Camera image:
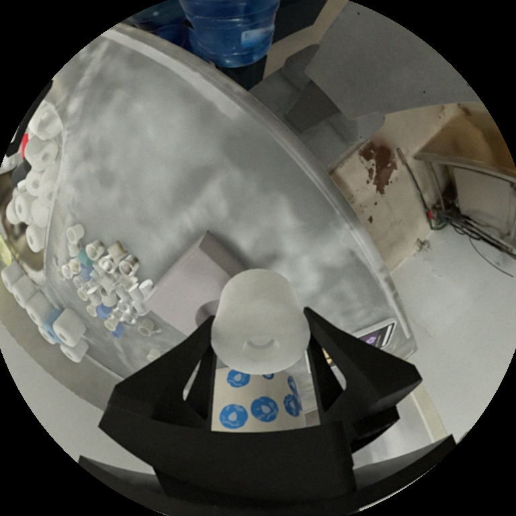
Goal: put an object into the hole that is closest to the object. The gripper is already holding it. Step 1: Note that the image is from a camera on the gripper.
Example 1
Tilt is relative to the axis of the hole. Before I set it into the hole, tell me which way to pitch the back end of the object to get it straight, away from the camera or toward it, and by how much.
Away from the camera by 8°
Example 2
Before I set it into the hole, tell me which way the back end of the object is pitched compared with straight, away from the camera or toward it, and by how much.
Toward the camera by 8°
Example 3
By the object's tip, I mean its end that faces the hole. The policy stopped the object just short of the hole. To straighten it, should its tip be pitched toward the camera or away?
Its tip should be pitched toward the camera.
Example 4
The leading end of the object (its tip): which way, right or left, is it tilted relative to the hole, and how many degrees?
Right, 2°
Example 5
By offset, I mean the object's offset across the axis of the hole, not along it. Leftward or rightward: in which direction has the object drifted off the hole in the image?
Rightward
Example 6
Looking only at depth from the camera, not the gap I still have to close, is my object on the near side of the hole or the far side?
It's on the near side.
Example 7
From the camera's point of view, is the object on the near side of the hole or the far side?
The near side.
